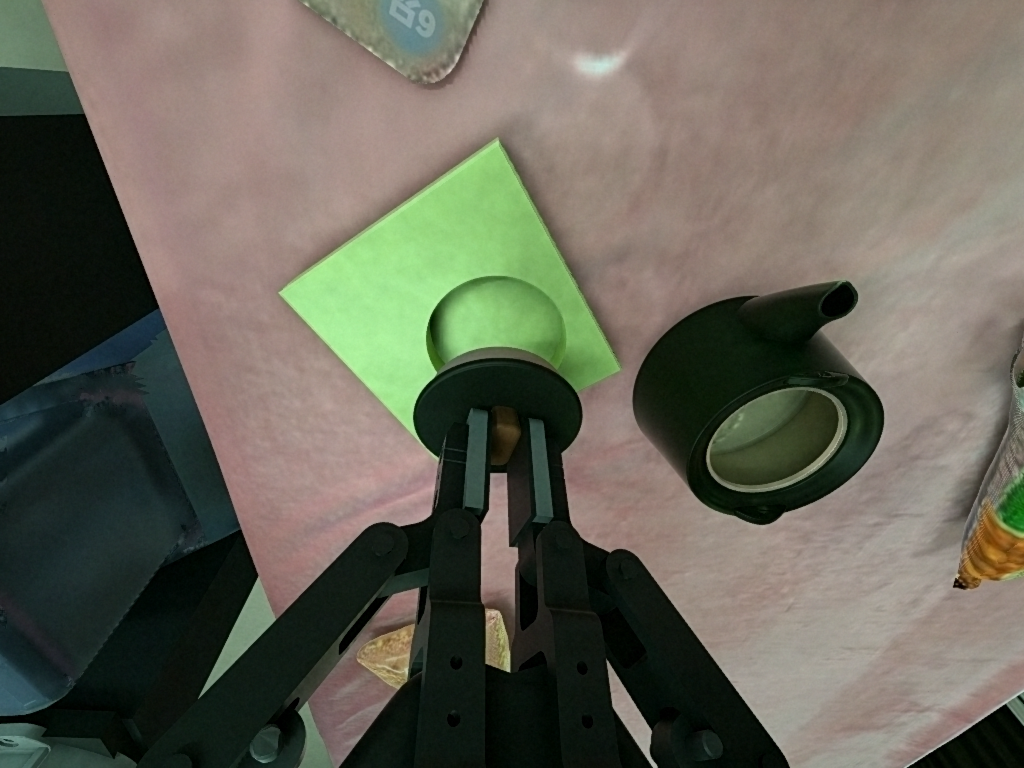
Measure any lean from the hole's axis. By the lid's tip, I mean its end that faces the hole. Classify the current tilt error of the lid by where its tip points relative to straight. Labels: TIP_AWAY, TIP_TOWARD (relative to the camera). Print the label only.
TIP_TOWARD
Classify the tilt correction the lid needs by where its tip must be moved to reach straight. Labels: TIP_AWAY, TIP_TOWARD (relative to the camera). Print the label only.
TIP_AWAY
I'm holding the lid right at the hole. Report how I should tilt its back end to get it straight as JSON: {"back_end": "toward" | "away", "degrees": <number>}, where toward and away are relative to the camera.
{"back_end": "toward", "degrees": 12}
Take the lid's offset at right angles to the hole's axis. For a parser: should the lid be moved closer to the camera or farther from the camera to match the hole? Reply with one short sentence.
It should be moved closer to the camera.
